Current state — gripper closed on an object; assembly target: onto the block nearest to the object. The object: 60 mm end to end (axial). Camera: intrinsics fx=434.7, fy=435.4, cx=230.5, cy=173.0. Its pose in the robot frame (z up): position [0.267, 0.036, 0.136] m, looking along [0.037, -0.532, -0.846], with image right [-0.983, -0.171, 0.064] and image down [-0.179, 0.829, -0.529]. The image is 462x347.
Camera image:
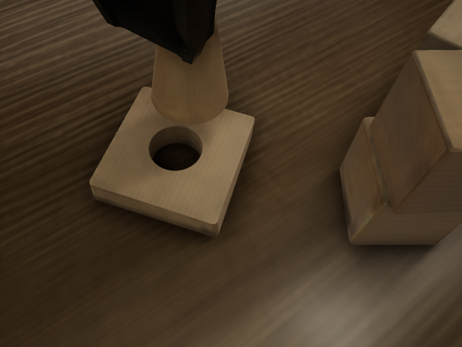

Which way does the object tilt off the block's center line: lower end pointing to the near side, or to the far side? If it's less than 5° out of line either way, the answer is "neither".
neither

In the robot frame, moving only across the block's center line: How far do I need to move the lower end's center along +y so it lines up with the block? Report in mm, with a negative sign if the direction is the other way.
10.2

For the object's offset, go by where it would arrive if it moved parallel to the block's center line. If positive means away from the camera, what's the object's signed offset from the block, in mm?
+9.1 mm

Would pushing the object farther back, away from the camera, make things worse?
Yes

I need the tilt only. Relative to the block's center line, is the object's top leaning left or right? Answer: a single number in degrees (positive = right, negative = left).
0

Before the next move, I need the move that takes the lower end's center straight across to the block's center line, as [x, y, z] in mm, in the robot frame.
[2.7, 10.2, 0.0]

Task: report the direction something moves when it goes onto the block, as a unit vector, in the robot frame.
[0.00, 0.00, -1.00]

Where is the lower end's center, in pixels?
(190, 94)

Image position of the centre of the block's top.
(176, 148)

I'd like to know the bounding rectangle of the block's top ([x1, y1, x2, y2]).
[85, 85, 256, 225]

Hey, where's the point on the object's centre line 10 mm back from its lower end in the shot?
(189, 72)

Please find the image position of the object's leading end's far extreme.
(188, 66)

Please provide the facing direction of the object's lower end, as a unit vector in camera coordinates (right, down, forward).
[-0.06, 0.51, 0.86]

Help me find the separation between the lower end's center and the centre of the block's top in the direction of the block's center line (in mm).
16.3 mm

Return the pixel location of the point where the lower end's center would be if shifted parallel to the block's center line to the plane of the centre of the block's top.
(190, 126)

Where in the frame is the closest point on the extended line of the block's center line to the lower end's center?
(174, 117)

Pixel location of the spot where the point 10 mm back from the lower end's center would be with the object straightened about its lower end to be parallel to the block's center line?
(189, 72)
